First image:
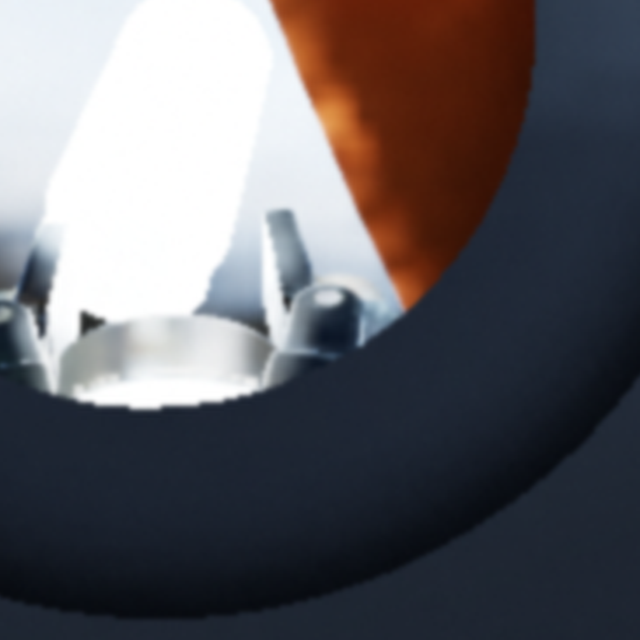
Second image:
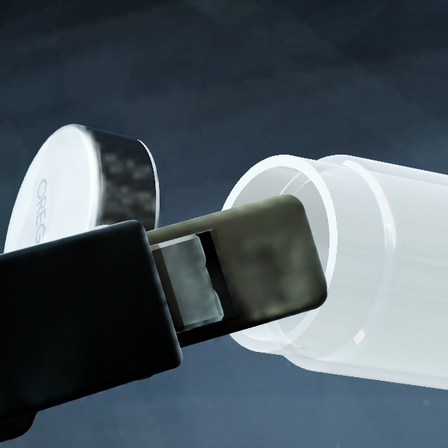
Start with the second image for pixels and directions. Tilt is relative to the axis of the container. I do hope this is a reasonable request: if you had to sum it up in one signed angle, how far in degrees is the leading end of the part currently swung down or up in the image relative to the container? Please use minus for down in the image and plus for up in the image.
-3°

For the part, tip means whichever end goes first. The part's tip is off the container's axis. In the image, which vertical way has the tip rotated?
Down

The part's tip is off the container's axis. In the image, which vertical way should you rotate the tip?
Up

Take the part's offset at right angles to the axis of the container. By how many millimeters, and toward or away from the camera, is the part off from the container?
17 mm away from the camera.

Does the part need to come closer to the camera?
Yes.

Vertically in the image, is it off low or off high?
Low

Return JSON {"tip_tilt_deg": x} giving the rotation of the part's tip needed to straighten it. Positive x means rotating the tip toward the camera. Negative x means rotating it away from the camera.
{"tip_tilt_deg": -15}

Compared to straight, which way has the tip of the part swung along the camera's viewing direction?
Toward the camera

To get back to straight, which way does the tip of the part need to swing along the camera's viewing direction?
Away from the camera
